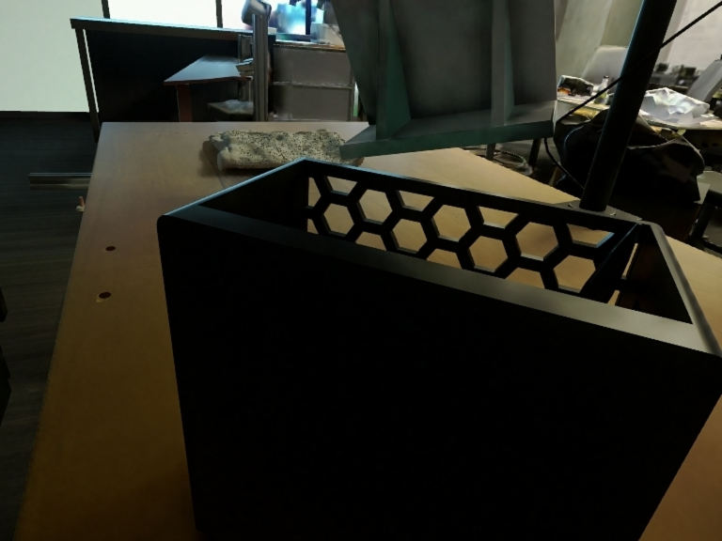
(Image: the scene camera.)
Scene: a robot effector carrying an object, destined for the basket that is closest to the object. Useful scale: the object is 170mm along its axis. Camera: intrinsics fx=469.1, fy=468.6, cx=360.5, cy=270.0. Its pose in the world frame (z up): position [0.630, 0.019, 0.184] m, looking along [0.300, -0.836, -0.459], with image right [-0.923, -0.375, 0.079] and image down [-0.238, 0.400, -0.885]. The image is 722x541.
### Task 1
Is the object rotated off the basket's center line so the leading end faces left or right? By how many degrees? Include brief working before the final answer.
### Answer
Leading end at (449, 135)
20 mm back along its center line: (440, 58)
If it were straight, that would be at (462, 57)
The difference has a component of 21.1 px left
At about 3.89 px/mm, that's 21.1 / 3.89 = 5.4 mm
Its back end leans asin(5.4 / 20) = 16° that way, so its leading end points right
Answer: right, 16 degrees
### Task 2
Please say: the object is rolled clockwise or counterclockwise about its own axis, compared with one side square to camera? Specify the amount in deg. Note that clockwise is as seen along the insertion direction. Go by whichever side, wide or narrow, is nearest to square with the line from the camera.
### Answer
clockwise, 14 degrees
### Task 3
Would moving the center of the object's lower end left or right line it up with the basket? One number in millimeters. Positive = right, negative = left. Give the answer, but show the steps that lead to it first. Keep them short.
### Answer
Leading end at (449, 135), basket at (436, 215)
Gap along the axis ≈ 23.4 mm
Pushed straight in, it lands at (436, 214)
Its miss has a component of 0.1 px right
Scale that way ≈ 3.36 px/mm
Offset = 0.1 / 3.36 = 0.0 mm
Answer: 0.0
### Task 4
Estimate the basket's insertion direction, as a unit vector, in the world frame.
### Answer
[0.00, 0.00, -1.00]
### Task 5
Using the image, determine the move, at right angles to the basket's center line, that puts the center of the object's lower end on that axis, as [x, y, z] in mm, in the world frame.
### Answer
[-0.1, 0.9, 0.0]
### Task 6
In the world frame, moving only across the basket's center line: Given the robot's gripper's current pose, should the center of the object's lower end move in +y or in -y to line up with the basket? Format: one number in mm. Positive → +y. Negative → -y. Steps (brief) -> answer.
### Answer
Move right ≈ 0.0 mm, along [-0.98, -0.19, 0.00]
Move away from the camera ≈ -0.9 mm, along [0.19, -0.98, 0.00]
y: 0.0 × -0.19 + -0.9 × -0.98 = 0.9 mm
Answer: 0.9
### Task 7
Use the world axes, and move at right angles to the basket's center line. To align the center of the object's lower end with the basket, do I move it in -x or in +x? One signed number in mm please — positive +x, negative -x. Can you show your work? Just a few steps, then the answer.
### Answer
Move right ≈ 0.0 mm, along [-0.98, -0.19, 0.00]
Move away from the camera ≈ -0.9 mm, along [0.19, -0.98, 0.00]
x: 0.0 × -0.98 + -0.9 × 0.19 = -0.2 mm
Answer: -0.2
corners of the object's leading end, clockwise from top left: (341, 160), (376, 134), (557, 111), (553, 138)
